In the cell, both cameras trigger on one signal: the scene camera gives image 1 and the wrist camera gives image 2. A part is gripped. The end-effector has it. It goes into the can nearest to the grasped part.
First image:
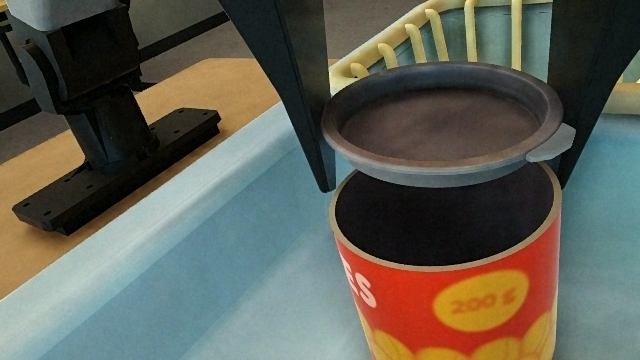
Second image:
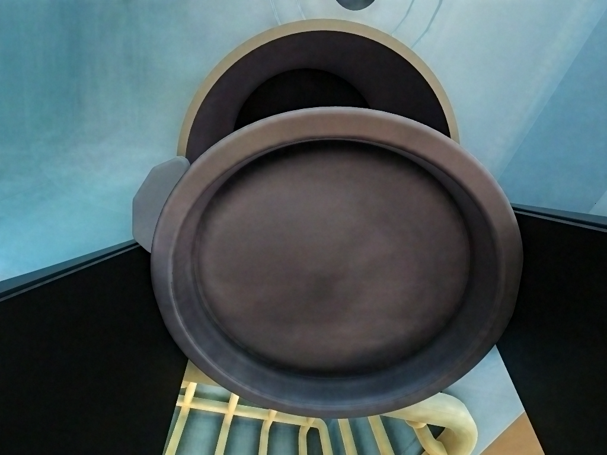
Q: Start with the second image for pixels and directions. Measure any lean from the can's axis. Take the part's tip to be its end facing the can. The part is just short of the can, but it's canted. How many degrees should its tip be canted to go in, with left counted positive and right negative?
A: +5°
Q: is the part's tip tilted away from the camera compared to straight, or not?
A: yes
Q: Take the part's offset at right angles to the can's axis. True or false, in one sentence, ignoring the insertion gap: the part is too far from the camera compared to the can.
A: True, it is too far from the camera.
